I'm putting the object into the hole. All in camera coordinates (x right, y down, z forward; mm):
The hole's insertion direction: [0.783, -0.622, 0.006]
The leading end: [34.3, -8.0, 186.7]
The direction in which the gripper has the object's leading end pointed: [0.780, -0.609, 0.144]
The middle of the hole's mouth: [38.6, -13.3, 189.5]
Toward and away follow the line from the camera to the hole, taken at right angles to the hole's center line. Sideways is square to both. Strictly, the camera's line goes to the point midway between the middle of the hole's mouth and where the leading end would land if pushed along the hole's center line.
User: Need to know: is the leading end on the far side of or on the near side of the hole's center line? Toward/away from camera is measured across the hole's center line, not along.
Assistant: near side
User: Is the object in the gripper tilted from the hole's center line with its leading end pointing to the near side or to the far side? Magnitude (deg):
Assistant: far side, 8.0°
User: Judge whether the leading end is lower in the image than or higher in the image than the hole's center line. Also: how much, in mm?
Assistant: lower, 2 mm
